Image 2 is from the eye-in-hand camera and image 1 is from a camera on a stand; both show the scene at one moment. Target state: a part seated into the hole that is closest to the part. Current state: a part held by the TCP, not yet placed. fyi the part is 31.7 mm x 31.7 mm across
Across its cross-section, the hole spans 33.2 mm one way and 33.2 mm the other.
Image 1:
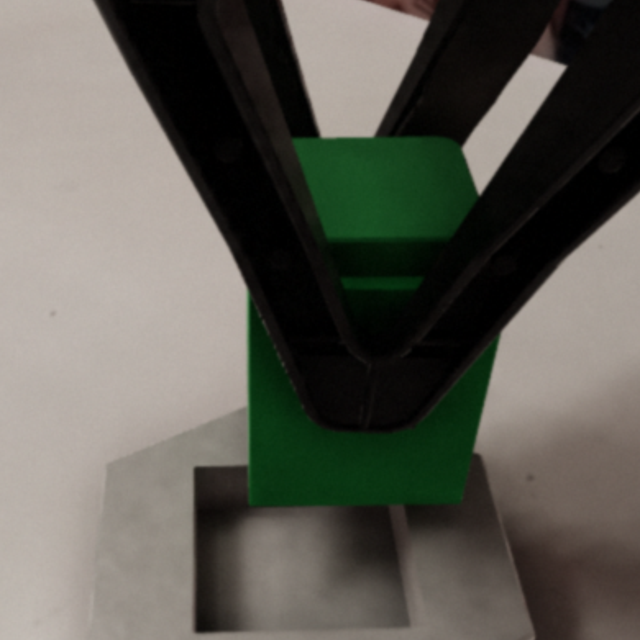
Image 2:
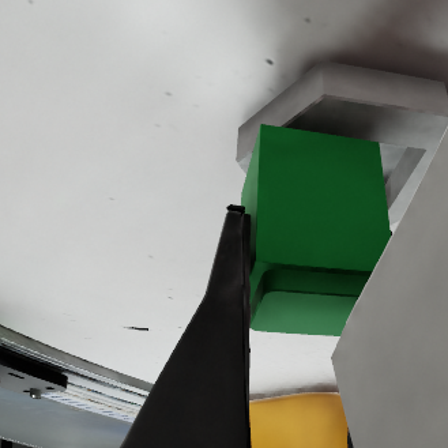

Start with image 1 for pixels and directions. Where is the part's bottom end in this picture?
[346, 434]
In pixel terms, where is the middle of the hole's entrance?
[301, 540]
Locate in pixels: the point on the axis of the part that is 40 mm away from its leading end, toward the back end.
[368, 207]
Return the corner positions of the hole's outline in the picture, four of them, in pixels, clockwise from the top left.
[193, 466], [395, 461], [428, 626], [192, 633]
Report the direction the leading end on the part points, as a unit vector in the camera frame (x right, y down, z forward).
[0.01, 0.69, 0.73]
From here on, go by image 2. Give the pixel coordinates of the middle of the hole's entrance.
[355, 176]
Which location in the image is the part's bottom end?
[306, 169]
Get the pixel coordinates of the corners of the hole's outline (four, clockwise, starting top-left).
[315, 134], [427, 149], [388, 210], [291, 200]
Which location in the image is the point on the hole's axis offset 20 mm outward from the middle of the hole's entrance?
[361, 233]
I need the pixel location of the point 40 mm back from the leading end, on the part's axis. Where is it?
[310, 303]
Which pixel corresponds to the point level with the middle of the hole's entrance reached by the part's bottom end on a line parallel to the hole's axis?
[305, 152]
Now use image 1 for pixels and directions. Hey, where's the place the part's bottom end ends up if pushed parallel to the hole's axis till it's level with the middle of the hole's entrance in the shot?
[343, 459]
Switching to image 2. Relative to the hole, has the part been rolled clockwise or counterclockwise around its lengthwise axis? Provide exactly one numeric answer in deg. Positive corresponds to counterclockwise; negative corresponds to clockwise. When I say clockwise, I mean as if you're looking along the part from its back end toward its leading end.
-1
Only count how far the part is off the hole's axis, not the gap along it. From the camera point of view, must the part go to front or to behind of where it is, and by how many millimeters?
To behind, 13.0 mm
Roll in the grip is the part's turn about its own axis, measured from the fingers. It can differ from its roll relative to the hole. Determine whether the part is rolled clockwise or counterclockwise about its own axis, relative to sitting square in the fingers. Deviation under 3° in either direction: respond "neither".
neither
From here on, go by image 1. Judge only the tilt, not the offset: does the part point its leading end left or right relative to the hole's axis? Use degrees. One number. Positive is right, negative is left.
0
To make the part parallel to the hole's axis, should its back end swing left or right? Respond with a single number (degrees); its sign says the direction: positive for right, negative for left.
0
